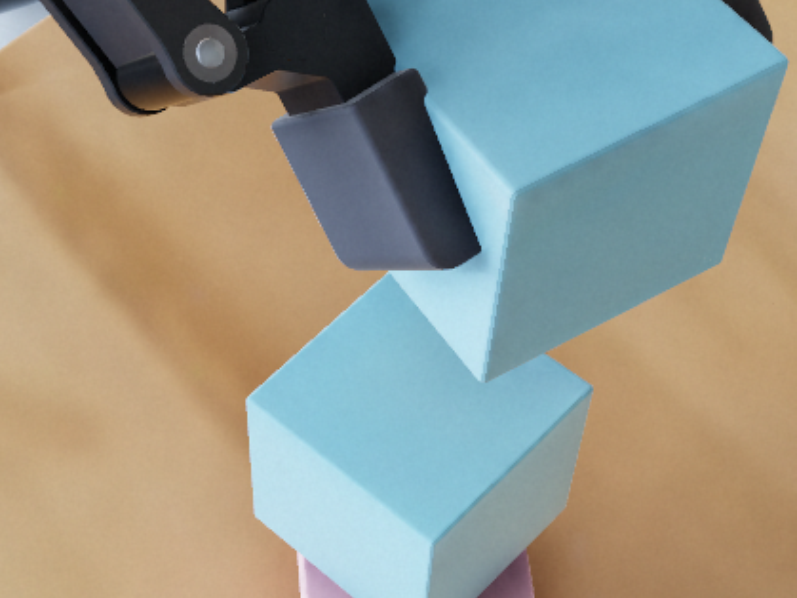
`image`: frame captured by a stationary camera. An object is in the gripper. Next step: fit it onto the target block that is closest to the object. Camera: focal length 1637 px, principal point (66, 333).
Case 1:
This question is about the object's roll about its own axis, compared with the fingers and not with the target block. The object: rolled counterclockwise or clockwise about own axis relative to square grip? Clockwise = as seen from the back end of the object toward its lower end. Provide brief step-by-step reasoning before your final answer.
Across its lower end, its midline runs from (398, 287) to (632, 172)
Square in the fingers, that would run from (410, 300) to (618, 160)
So it's rolled about 8° clockwise
So: Clockwise

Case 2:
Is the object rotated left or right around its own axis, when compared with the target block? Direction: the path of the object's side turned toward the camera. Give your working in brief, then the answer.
Across its lower end, its midline runs from (398, 287) to (632, 172)
Matched to the target block, that would run from (425, 311) to (603, 150)
So it's rolled about 16° left
So: Left

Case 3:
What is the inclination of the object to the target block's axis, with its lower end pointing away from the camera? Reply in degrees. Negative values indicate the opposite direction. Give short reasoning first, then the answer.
If it were straight, the object would be seen about 39° from end-on
It's seen about 40° from end-on
Its back end leans 40 - 39 = 1° away from the camera, so its lower end points toward the camera
So: -1

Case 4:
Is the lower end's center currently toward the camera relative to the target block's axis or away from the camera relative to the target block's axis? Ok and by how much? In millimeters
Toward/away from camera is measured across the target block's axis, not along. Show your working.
Lower end at (517, 228), target block at (417, 392)
Gap along the axis ≈ 29.5 mm
Pushed straight on, it lands at (494, 380)
Its miss has a component of 20.4 px away from the camera
Scale that way ≈ 6.79 px/mm
Offset = 20.4 / 6.79 = 3.0 mm
So: Away, 3.0 mm

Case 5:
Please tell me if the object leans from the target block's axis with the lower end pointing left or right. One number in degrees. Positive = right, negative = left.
-1

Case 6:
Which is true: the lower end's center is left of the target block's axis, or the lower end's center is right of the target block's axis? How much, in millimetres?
Right, 8.9 mm

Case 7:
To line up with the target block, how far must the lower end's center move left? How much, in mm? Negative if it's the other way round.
8.9
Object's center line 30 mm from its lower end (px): (551, 25)
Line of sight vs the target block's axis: 33°
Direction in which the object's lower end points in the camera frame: [0.11, 0.58, 0.81]
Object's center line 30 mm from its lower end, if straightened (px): (547, 26)
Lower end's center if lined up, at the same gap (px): (429, 242)
